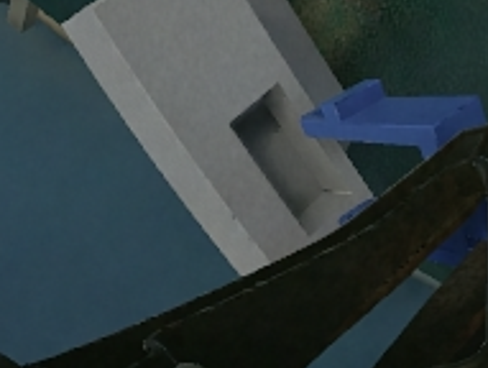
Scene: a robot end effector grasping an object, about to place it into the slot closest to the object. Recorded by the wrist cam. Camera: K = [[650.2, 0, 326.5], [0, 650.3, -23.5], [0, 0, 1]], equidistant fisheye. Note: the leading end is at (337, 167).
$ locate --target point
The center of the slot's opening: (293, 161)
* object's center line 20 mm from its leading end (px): (394, 175)
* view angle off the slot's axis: 32.2°
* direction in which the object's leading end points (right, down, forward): [-0.57, 0.15, 0.81]
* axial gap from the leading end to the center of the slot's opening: 2 mm
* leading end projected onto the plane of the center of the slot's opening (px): (333, 167)
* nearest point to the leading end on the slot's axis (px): (297, 161)
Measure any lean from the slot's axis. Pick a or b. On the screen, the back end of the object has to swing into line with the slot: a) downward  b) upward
b
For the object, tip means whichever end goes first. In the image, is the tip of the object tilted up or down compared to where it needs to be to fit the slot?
up
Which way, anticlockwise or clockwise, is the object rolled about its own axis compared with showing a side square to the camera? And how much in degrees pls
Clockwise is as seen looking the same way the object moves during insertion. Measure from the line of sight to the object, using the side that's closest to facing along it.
anticlockwise, 34.1°
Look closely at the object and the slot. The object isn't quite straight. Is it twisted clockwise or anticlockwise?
clockwise
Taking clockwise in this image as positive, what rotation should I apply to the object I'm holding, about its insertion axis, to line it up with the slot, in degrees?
-12.8°
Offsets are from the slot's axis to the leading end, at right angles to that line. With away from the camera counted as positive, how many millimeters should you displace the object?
-11 mm
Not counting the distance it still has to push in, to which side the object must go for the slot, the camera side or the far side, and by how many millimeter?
To the camera side, 11 mm.
